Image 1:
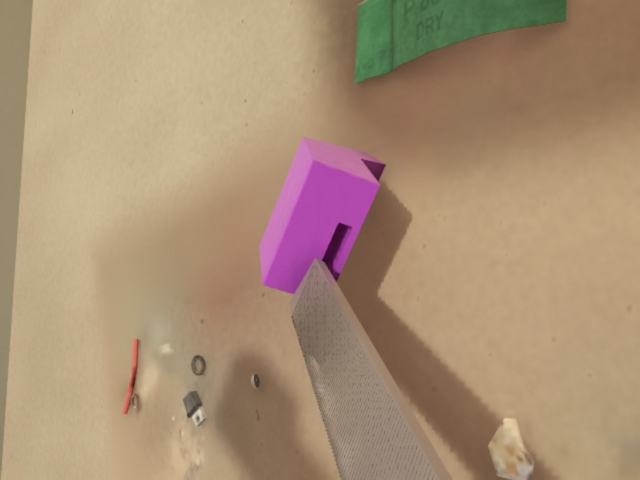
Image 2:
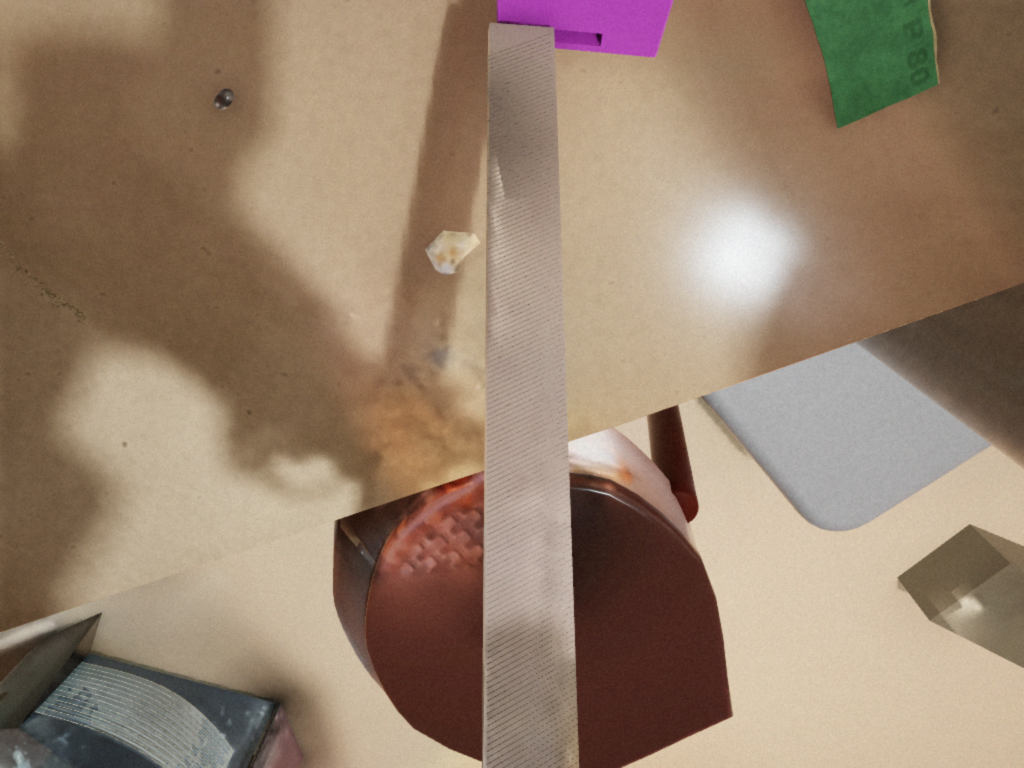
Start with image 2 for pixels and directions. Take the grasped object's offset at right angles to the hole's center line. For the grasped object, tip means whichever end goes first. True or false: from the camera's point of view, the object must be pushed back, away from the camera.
True
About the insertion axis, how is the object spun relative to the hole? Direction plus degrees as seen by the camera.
CW 9.7°
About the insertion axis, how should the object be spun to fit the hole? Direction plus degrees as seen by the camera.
CCW 9.7°
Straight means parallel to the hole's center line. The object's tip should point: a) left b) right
b
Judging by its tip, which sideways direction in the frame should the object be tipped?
Right
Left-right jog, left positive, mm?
-14 mm
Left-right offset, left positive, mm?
14 mm
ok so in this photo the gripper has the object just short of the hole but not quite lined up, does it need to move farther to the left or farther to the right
farther to the right
